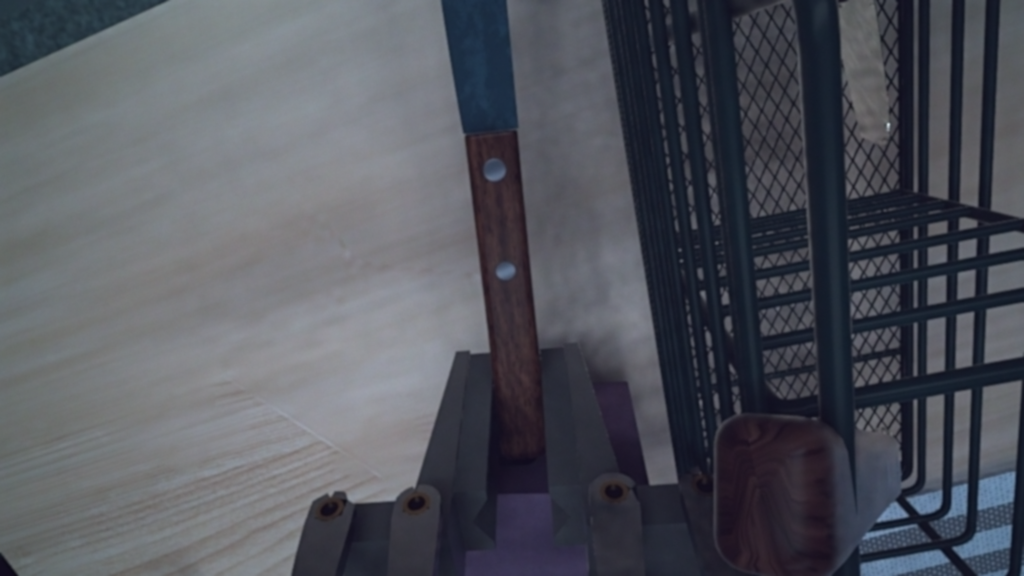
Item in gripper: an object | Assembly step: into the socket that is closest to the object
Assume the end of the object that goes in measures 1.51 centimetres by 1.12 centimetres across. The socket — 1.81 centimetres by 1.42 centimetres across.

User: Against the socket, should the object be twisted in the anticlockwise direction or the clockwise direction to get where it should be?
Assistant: clockwise
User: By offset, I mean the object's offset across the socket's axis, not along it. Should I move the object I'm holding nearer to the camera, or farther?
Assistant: I should move it farther.
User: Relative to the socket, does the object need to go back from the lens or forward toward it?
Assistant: Back from the lens, 2.4 mm.
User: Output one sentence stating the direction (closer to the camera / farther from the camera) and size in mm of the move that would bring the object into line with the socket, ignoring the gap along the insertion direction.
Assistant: Move it 2.4 mm farther from the camera.
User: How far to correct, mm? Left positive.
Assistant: 5.2 mm
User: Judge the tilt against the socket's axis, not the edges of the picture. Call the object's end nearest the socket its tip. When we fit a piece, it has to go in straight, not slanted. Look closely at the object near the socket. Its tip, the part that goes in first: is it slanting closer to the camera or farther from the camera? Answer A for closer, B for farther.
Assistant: B
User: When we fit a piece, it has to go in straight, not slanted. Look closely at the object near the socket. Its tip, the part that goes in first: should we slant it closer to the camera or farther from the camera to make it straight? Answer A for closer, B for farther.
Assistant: A
